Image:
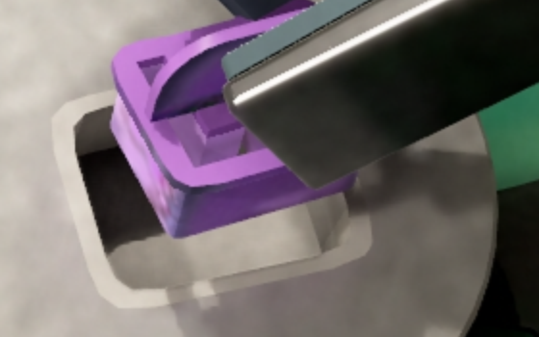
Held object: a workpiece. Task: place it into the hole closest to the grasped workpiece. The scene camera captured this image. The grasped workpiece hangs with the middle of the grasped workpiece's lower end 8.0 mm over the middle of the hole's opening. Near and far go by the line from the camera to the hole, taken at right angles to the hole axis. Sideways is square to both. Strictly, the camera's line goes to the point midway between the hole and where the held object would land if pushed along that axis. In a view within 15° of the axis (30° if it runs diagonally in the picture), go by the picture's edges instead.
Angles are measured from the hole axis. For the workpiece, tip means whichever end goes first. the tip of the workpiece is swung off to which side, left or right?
right
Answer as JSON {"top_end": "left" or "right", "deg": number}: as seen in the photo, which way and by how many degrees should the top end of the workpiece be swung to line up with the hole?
{"top_end": "right", "deg": 6.7}
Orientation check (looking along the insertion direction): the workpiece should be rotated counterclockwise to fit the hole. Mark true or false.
False
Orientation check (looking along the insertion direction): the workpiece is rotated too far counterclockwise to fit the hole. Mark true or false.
True
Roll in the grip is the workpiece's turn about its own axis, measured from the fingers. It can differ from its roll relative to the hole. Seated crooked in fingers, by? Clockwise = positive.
-7.2°
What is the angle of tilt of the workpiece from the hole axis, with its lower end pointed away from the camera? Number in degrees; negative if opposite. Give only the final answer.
-12.0
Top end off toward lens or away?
away
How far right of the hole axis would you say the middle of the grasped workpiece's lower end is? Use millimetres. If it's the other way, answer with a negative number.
1
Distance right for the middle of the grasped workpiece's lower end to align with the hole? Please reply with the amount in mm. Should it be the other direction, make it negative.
-1
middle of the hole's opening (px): [211, 178]
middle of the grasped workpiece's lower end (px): [231, 151]
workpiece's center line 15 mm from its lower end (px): [255, 69]
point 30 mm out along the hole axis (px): [265, 70]
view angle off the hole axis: 25.6 deg
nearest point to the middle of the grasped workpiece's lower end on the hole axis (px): [225, 151]
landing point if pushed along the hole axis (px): [217, 179]
